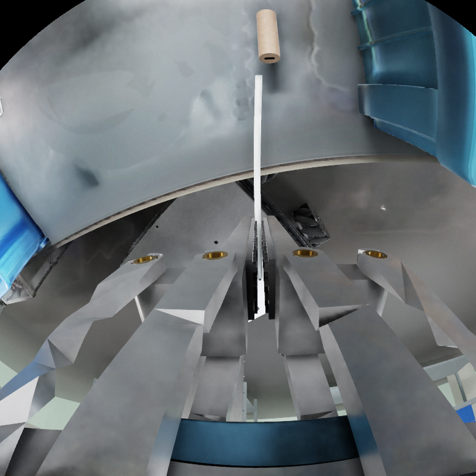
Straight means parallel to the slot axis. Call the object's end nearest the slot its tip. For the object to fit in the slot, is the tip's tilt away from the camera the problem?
No

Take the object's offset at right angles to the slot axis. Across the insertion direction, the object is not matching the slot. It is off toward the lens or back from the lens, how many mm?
Back from the lens, 4 mm.

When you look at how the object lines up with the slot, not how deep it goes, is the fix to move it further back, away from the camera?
No

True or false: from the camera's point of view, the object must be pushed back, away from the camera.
False

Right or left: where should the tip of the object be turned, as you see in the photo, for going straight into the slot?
left

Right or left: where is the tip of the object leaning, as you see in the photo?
right

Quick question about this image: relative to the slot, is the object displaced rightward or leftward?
It's displaced leftward.

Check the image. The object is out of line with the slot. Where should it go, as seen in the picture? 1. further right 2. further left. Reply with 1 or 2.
1
